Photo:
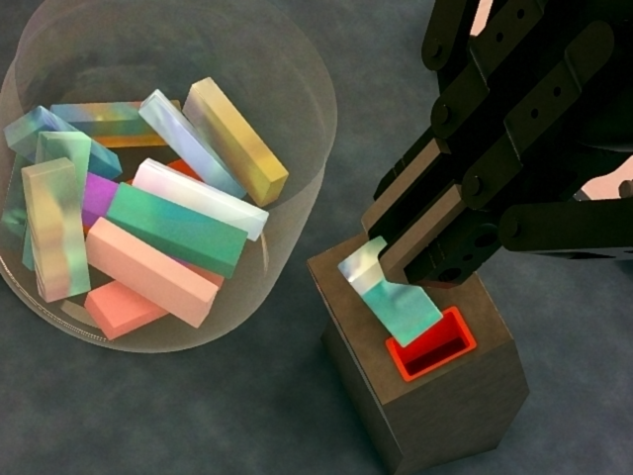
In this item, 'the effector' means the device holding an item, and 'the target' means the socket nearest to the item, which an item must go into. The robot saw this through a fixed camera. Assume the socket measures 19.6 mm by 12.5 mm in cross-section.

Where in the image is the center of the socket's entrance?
x=430, y=343

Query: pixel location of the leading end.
x=417, y=324

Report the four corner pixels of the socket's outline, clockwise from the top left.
x=390, y=341, x=451, y=310, x=470, y=345, x=409, y=377

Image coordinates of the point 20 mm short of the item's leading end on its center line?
x=392, y=293

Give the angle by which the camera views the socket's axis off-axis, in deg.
24

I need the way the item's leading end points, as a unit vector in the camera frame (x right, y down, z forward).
[0.37, 0.46, 0.81]

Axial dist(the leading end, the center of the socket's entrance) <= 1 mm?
no

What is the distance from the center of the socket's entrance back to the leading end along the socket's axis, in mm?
7.8

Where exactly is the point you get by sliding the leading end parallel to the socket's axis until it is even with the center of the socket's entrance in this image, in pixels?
x=421, y=334

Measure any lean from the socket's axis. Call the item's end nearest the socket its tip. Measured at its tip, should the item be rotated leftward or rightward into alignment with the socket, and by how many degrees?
Leftward, 10°

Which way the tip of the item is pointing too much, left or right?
It points too much to the right.

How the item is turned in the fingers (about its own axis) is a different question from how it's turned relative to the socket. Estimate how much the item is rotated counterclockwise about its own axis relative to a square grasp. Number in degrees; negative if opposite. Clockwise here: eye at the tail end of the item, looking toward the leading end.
14

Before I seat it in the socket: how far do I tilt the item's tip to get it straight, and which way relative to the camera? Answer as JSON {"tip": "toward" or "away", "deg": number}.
{"tip": "away", "deg": 7}

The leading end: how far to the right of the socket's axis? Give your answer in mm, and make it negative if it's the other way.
-1.6

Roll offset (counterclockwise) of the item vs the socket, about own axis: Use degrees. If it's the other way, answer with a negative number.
8

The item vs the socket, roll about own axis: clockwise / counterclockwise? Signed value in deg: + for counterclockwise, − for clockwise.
8

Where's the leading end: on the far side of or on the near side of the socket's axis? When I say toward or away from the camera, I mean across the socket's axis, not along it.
far side

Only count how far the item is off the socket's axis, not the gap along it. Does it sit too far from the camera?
Yes.
